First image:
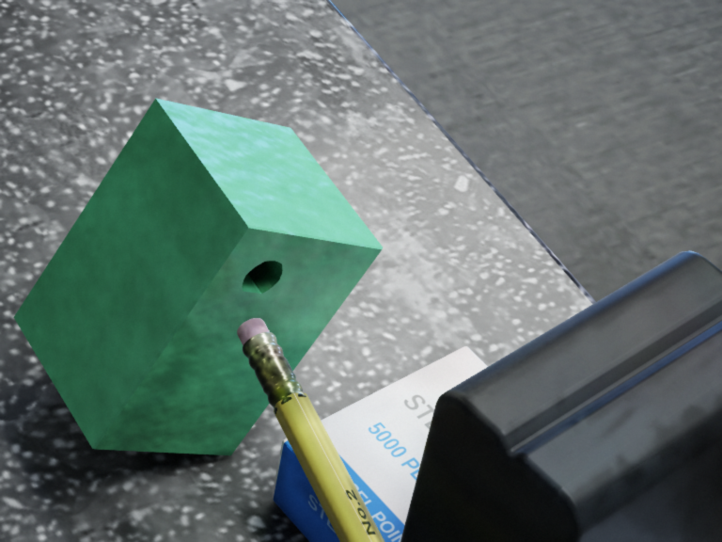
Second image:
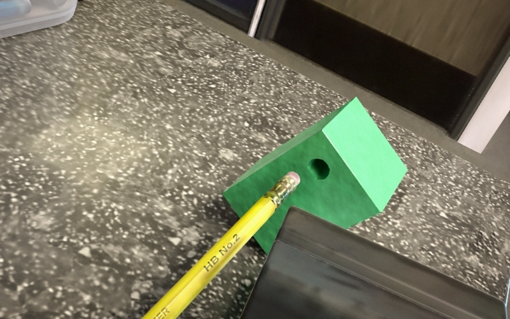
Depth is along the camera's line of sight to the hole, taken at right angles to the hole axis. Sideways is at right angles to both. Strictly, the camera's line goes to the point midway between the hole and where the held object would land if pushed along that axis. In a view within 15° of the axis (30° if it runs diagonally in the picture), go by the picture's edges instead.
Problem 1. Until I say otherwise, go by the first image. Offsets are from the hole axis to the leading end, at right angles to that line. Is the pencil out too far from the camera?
Yes
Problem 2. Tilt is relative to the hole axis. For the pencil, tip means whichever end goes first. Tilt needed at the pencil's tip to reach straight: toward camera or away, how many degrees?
Away, 7°
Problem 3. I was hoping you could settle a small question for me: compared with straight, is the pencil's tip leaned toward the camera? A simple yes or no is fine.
Yes
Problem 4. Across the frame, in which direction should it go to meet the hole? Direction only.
right
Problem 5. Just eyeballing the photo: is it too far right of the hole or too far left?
It's too far left.
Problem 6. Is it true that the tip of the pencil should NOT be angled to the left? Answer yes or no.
no
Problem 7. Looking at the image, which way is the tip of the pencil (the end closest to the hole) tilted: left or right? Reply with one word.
right
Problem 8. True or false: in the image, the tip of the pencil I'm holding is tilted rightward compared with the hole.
True
